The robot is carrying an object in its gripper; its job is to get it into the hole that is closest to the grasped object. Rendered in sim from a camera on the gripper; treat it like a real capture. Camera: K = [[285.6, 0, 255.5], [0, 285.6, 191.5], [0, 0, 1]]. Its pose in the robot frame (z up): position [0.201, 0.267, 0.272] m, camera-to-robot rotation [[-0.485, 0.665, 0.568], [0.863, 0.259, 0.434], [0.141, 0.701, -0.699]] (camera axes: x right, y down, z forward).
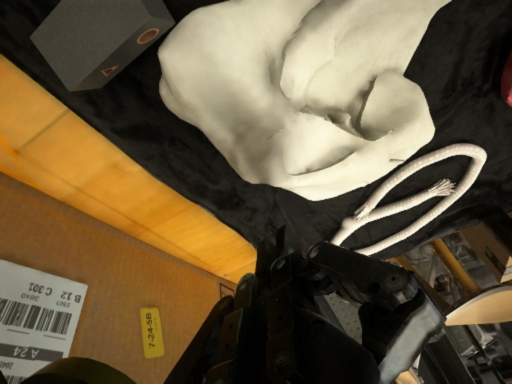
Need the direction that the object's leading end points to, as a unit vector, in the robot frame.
[-0.21, -0.59, -0.78]
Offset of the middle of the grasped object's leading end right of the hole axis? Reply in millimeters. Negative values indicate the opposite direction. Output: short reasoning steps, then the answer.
Leading end at [273, 228], hole at [148, 36]
Gap along the axis ≈ 140.0 mm
Pushed straight in, it lands at [152, 34]
Its miss has a component of 5.0 px right
Scale that way ≈ 1.75 px/mm
Offset = 5.0 / 1.75 = 2.9 mm
=> 2.9
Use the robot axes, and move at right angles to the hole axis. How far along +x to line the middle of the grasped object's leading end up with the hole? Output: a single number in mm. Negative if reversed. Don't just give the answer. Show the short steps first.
Move right ≈ -2.9 mm, along [-0.75, 0.60, -0.27]
Move farther from the camera ≈ -1.7 mm, along [0.49, 0.24, -0.84]
x: -2.9 × -0.75 + -1.7 × 0.49 = 1.3 mm
=> 1.3
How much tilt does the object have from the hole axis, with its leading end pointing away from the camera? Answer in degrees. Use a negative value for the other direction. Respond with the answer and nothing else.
24
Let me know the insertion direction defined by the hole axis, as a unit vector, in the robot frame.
[-0.44, -0.76, -0.48]
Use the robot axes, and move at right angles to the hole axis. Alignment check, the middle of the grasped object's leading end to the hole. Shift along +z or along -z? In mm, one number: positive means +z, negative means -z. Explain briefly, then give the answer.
Move right ≈ -2.9 mm, along [-0.75, 0.60, -0.27]
Move farther from the camera ≈ -1.7 mm, along [0.49, 0.24, -0.84]
z: -2.9 × -0.27 + -1.7 × -0.84 = 2.2 mm
=> 2.2
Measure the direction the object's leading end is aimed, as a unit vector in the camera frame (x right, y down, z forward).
[-0.52, -0.84, 0.16]
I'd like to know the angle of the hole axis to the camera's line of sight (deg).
71 degrees
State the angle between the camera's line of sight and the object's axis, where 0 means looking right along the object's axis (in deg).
89 degrees
